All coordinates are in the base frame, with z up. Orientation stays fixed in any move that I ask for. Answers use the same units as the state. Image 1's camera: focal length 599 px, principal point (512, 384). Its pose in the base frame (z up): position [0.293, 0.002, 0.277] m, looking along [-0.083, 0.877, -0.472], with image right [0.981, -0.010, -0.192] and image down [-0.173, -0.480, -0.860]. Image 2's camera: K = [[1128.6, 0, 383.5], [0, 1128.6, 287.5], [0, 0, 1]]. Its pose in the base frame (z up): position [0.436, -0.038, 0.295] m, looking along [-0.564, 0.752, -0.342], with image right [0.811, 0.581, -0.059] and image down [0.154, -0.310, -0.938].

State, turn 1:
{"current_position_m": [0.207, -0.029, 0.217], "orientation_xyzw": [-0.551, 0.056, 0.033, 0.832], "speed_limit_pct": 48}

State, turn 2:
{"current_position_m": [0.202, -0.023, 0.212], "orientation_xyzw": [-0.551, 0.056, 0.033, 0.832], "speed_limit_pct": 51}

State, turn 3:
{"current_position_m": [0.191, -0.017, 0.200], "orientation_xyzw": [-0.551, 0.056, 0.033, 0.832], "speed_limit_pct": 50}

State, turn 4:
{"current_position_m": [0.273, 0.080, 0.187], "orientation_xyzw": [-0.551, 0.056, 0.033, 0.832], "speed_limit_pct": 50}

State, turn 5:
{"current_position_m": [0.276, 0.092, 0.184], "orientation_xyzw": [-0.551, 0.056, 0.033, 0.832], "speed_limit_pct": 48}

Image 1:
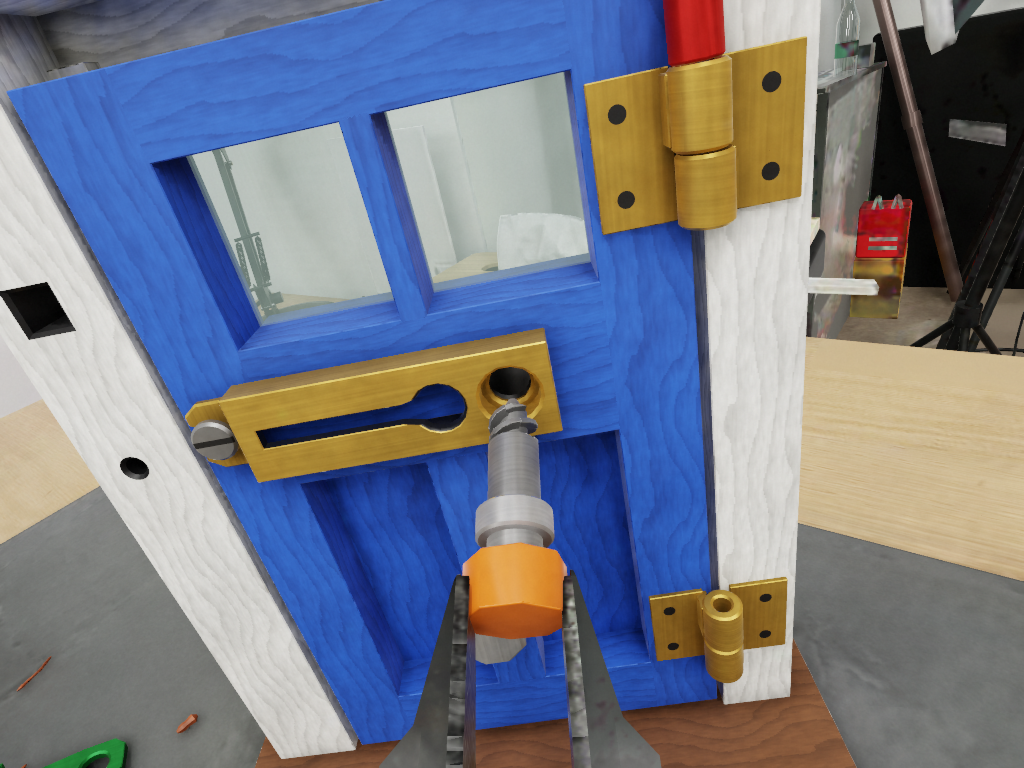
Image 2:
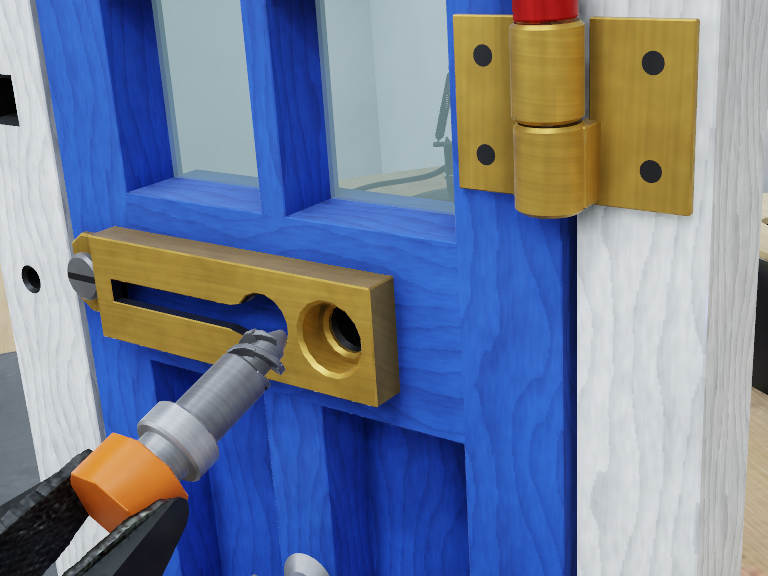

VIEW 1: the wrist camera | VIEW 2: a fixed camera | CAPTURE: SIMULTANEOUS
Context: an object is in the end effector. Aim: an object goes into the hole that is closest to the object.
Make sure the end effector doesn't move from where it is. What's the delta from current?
[0.000, 0.000, 0.000]
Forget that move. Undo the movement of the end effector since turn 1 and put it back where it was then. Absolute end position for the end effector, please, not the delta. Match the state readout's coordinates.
[0.207, -0.029, 0.217]
